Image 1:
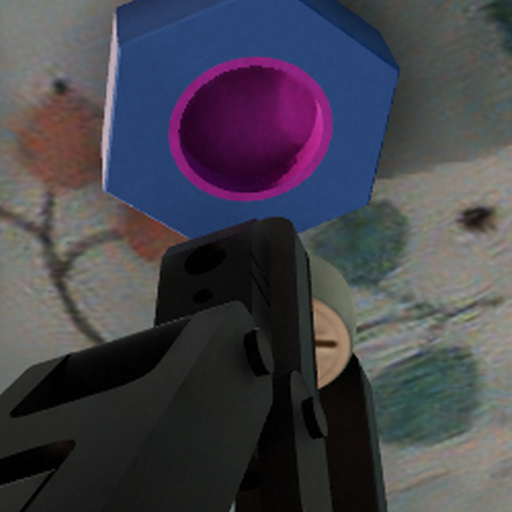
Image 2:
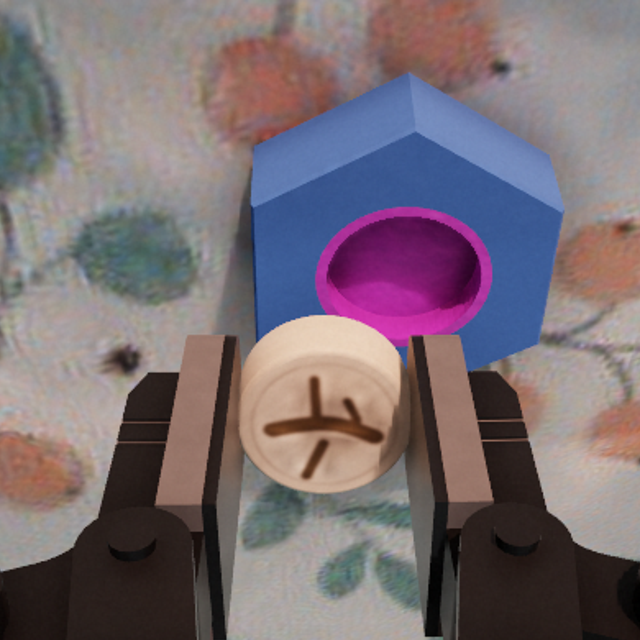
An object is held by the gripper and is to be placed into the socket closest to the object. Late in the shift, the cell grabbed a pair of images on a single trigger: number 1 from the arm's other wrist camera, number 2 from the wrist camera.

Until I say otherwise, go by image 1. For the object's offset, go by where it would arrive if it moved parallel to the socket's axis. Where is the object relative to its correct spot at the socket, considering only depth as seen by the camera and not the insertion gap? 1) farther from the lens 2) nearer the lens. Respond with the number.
1
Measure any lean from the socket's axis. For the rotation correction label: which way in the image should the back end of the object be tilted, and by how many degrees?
Right, 11°
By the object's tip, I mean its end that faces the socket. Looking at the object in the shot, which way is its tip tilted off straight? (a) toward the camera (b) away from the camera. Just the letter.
a
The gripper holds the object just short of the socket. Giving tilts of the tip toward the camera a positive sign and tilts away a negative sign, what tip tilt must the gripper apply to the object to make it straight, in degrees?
-3°
